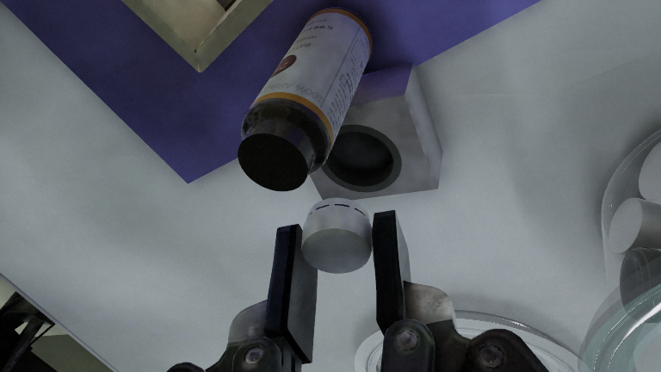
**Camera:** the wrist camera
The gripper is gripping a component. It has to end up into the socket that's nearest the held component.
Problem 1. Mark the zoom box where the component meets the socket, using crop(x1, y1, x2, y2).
crop(270, 100, 450, 280)
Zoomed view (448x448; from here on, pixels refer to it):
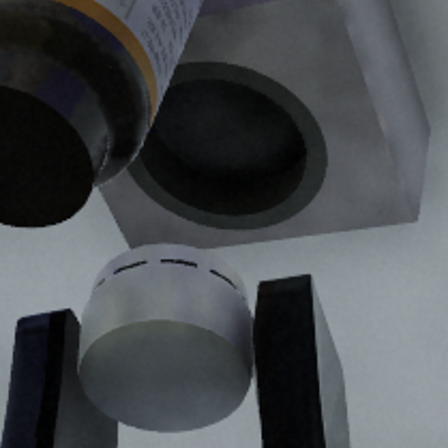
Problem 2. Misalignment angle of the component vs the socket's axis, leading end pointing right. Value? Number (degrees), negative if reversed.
-10.3
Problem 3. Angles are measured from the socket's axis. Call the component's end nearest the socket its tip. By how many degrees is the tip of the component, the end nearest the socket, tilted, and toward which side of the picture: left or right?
10.3° to the left
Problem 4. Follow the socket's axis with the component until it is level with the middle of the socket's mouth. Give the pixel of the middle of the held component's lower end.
x=215, y=163
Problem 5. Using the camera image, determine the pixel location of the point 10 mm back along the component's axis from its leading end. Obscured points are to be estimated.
x=165, y=358
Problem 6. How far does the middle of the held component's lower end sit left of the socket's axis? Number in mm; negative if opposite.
0
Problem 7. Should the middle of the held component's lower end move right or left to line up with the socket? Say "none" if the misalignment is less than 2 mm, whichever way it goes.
none
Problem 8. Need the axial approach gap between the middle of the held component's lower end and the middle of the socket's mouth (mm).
29 mm
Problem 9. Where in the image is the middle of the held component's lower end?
x=169, y=300
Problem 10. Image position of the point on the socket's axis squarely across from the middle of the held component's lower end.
x=174, y=288
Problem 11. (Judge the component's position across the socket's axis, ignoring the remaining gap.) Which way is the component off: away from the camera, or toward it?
away
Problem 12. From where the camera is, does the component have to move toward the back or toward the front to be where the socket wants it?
front
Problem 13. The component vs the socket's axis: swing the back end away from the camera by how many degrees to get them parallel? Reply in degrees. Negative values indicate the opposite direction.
3.1
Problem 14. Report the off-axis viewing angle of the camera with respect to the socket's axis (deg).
40.6 degrees
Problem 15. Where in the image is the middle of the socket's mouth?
x=220, y=150
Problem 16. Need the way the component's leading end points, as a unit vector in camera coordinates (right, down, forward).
[0.06, -0.66, 0.74]
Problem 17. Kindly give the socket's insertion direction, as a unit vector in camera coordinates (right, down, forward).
[0.24, -0.66, 0.71]
